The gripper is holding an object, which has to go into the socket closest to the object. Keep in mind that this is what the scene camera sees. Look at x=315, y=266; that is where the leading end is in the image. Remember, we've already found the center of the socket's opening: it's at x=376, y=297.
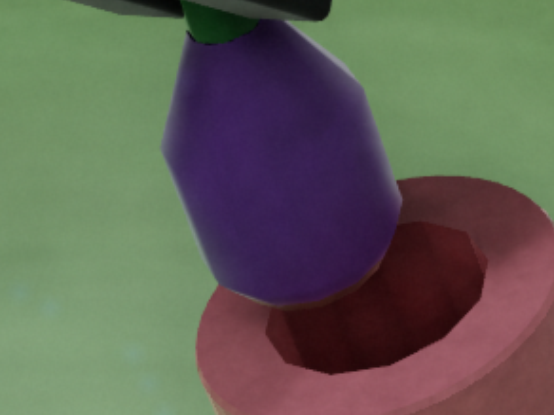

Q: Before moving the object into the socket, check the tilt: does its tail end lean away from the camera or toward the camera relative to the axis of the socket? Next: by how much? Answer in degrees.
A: 0°

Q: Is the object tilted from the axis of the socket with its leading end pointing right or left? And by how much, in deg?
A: 2° left

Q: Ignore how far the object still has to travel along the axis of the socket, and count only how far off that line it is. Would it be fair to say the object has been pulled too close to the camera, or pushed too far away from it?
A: pushed

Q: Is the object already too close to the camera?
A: No
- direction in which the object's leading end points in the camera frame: [0.24, 0.77, 0.59]
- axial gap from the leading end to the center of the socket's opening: 3.1 mm
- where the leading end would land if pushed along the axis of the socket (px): x=328, y=298
